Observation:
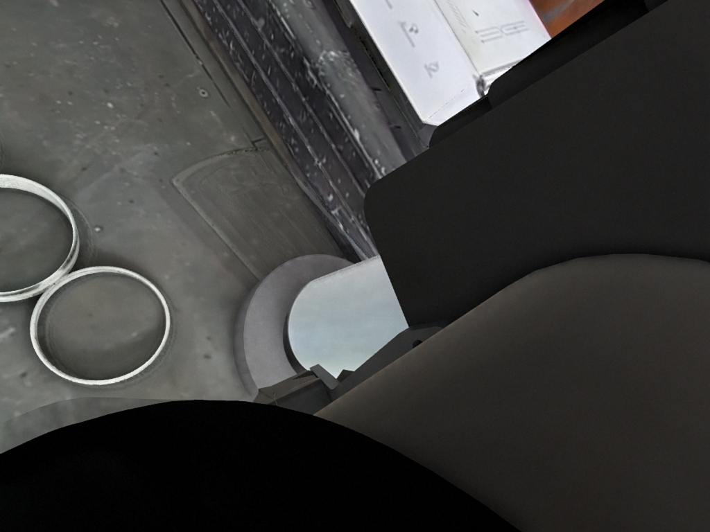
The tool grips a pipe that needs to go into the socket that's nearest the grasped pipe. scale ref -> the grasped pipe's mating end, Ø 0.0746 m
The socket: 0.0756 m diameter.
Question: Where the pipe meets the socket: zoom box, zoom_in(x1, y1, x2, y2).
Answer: zoom_in(230, 230, 450, 450)
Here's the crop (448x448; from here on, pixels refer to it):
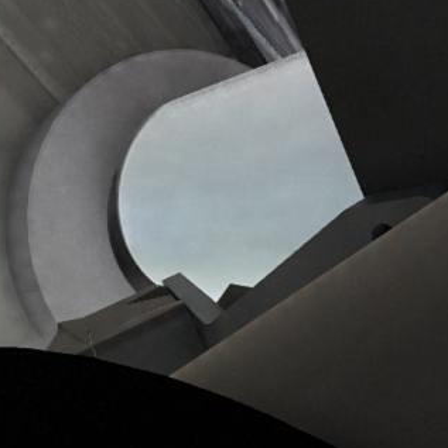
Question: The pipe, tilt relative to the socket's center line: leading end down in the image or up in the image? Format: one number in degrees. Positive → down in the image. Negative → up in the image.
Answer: -5
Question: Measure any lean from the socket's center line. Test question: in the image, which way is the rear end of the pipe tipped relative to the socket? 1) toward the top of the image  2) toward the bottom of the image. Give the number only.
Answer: 2
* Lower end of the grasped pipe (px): [208, 195]
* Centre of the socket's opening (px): [203, 216]
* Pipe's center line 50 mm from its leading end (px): [285, 183]
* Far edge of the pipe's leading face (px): [289, 170]
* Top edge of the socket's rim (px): [173, 119]
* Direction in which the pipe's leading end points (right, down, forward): [-0.52, 0.20, 0.83]
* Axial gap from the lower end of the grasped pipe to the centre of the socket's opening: 7.9 mm
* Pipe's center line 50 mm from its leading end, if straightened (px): [280, 171]
